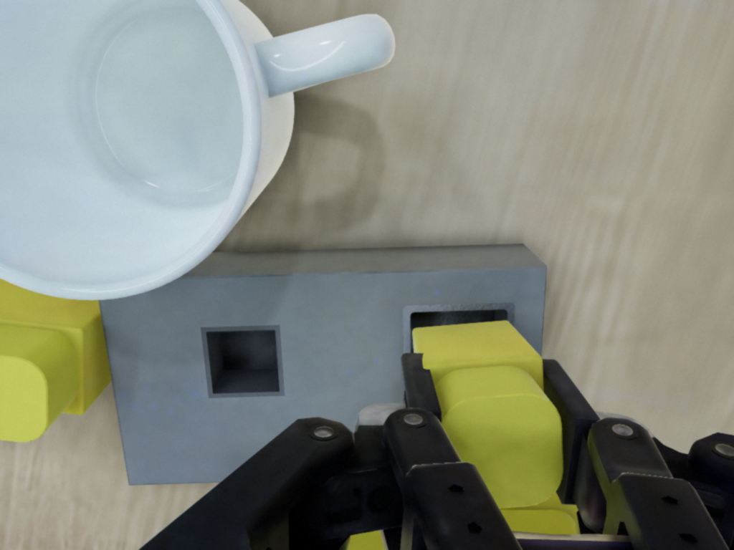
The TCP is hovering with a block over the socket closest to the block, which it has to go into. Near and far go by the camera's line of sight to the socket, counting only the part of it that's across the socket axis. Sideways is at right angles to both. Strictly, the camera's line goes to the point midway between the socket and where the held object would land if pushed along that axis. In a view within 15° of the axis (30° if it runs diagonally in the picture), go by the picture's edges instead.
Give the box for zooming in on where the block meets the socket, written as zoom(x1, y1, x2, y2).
zoom(270, 220, 600, 550)
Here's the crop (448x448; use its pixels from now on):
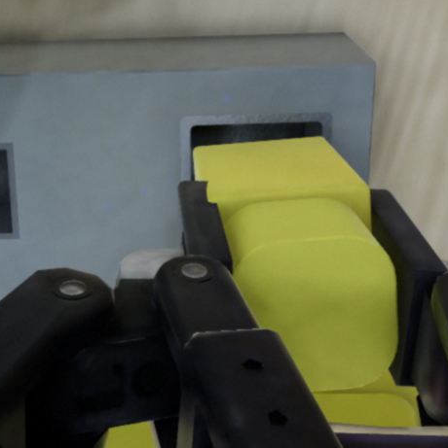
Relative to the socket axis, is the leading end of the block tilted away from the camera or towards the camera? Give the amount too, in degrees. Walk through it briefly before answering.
Leading end at [262, 204]
50 mm back along its center line: [305, 294]
If it were straight, that would be at [308, 327]
The difference has a component of 30.5 px towards the camera
At about 4.82 px/mm, that's 30.5 / 4.82 = 6.3 mm
Its rear end leans asin(6.3 / 50) = 7° that way, so its leading end points away from the camera
Answer: 7 degrees away
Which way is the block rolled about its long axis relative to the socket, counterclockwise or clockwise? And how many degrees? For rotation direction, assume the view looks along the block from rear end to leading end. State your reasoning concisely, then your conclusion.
Across its leading end, its midline runs from [197, 209] to [327, 199]
Matched to the socket, that would run from [197, 206] to [328, 202]
So it's rolled about 3° counterclockwise
Answer: 3 degrees counterclockwise
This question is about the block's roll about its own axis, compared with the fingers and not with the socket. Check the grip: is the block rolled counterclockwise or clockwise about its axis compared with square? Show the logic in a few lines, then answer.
Across its leading end, its midline runs from [197, 209] to [327, 199]
Square in the fingers, that would run from [197, 201] to [327, 207]
So it's rolled about 7° counterclockwise
Answer: Counterclockwise
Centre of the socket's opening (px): [255, 184]
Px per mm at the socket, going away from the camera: 3.7
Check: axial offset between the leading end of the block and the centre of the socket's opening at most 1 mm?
No
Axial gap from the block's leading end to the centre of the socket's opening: 10.2 mm
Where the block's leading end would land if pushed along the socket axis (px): [255, 186]
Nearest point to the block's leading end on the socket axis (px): [262, 202]
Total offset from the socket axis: 0.6 mm
